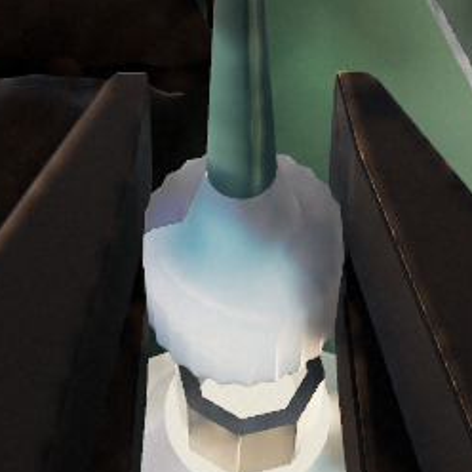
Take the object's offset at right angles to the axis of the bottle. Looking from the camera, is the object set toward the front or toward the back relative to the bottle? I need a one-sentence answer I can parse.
It is set toward the back.
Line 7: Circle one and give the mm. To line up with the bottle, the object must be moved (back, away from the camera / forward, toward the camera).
Forward, toward the camera, 4 mm
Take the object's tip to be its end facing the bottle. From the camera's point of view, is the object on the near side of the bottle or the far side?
The far side.
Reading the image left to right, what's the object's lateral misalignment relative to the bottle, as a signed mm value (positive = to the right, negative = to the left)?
-1 mm
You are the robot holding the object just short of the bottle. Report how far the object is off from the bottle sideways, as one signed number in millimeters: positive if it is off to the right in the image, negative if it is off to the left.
-1 mm
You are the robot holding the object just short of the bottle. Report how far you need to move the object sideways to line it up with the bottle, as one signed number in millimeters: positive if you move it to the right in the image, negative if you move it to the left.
+1 mm
